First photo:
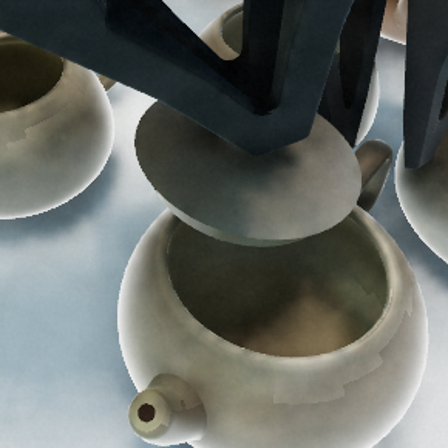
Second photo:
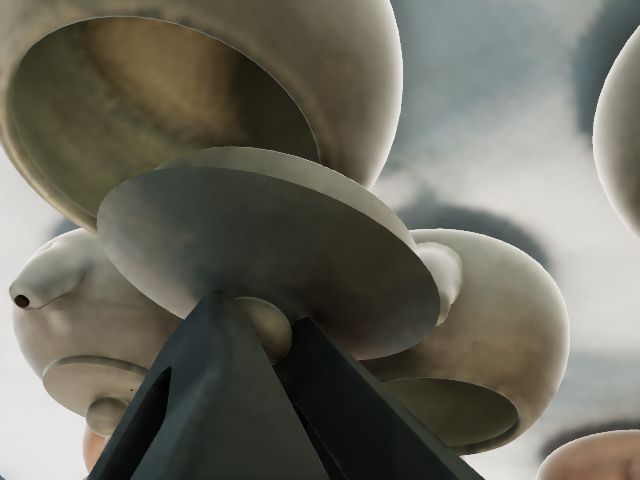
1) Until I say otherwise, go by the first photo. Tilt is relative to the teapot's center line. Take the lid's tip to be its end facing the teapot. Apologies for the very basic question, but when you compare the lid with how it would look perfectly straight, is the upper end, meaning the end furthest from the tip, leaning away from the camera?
Yes
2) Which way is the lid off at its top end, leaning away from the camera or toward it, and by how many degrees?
Away from the camera, 3°
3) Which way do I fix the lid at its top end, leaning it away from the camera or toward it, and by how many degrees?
Toward the camera, 3°
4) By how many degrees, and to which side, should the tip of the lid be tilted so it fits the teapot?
9° to the right
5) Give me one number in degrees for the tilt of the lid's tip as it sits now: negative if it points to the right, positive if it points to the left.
+9°
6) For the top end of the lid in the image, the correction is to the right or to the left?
left
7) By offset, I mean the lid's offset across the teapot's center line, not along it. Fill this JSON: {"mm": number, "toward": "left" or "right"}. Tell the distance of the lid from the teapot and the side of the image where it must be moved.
{"mm": 11.0, "toward": "right"}
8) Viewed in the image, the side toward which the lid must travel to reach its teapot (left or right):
Right
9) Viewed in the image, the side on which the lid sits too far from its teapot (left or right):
Left
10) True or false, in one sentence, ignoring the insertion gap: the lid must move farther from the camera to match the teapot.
False, it must not move farther from the camera.
